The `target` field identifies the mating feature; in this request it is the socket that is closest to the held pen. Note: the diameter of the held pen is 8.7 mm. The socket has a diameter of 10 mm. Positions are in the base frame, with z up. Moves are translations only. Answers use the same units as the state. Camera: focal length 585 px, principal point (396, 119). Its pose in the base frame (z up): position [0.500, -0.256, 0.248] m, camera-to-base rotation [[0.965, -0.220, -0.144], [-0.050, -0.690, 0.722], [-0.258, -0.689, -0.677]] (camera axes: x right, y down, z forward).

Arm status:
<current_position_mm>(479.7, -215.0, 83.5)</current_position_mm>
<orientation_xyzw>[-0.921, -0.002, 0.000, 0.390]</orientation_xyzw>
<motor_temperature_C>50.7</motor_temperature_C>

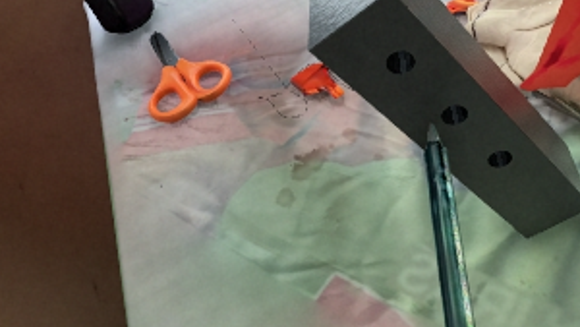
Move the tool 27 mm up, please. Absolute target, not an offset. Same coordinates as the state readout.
(479.7, -215.0, 110.5)
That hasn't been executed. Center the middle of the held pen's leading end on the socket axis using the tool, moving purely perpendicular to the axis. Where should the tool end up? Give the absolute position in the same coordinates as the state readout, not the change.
(488.8, -214.6, 83.3)
